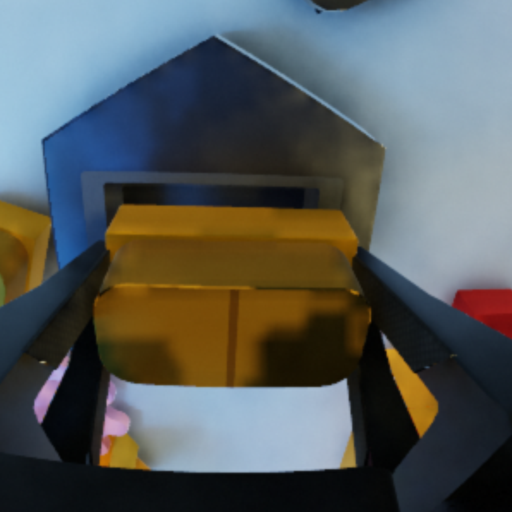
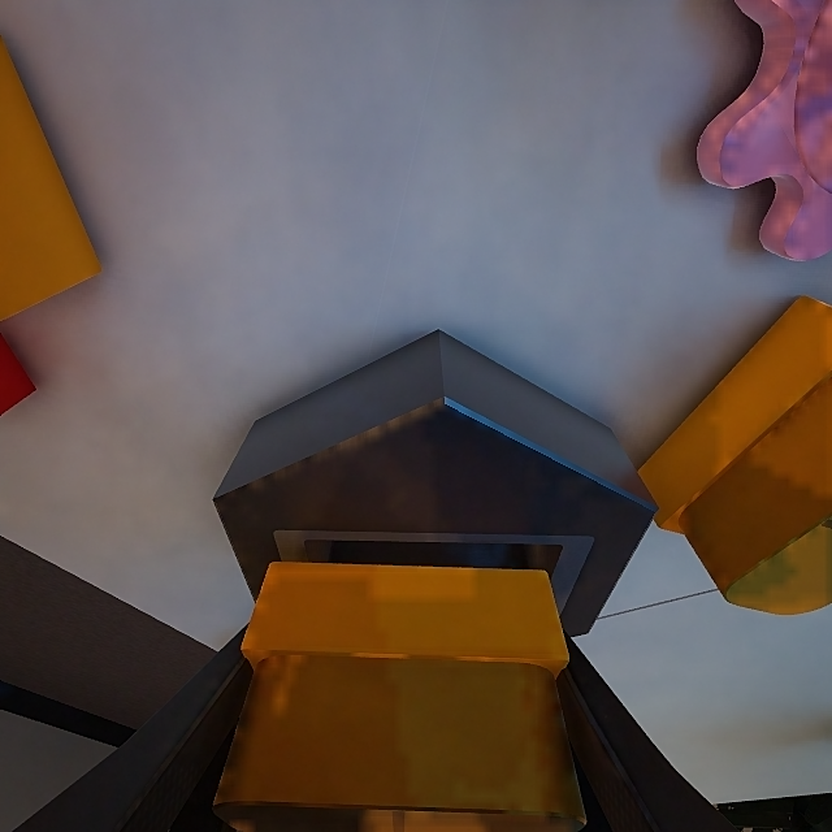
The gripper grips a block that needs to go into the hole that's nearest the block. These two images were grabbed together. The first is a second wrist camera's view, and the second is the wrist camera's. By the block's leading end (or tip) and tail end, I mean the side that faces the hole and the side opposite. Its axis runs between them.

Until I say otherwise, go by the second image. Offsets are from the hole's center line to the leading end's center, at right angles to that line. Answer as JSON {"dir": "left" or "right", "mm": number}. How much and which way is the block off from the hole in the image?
{"dir": "left", "mm": 5.9}

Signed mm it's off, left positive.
5.9 mm

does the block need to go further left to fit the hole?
no

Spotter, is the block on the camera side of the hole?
Yes

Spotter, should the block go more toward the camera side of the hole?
No
